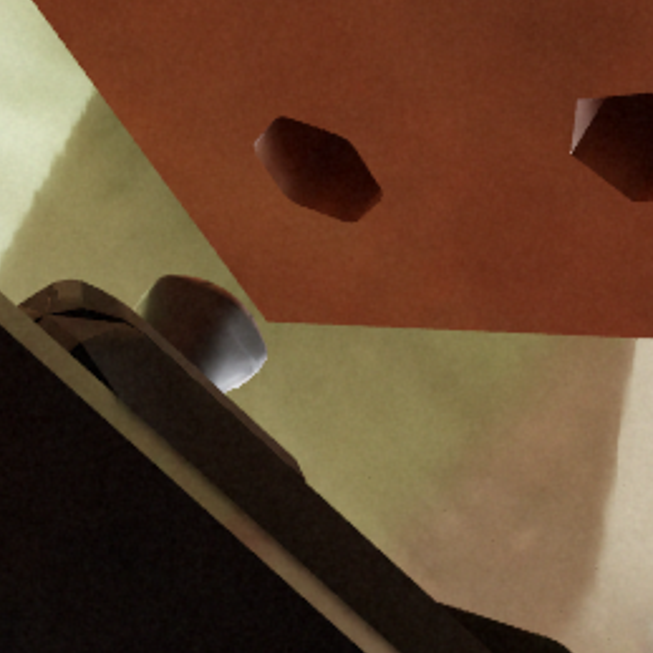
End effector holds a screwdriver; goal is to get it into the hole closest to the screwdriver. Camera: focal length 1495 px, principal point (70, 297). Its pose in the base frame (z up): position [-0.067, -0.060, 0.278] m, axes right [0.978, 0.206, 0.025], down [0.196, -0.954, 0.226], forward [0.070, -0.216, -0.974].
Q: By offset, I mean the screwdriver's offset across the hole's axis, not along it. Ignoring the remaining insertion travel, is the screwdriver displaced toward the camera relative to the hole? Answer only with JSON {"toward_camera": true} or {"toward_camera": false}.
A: {"toward_camera": true}
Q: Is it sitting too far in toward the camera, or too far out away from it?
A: Too far in toward the camera
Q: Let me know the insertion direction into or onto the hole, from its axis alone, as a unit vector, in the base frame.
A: [0.44, 0.71, -0.55]
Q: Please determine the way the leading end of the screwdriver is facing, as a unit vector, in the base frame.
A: [0.43, 0.71, -0.56]
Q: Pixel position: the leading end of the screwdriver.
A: (216, 309)
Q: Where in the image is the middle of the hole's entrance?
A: (316, 170)
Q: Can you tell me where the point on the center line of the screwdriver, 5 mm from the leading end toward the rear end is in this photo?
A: (194, 339)
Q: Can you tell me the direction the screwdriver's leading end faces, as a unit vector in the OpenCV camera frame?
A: [0.55, -0.72, 0.42]
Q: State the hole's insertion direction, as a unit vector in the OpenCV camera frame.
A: [0.56, -0.72, 0.41]
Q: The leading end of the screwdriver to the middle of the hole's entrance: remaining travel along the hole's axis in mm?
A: 28 mm
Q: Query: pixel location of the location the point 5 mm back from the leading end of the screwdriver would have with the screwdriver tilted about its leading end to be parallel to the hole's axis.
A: (194, 339)
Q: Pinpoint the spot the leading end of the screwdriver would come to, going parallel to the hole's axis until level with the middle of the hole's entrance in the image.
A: (330, 150)
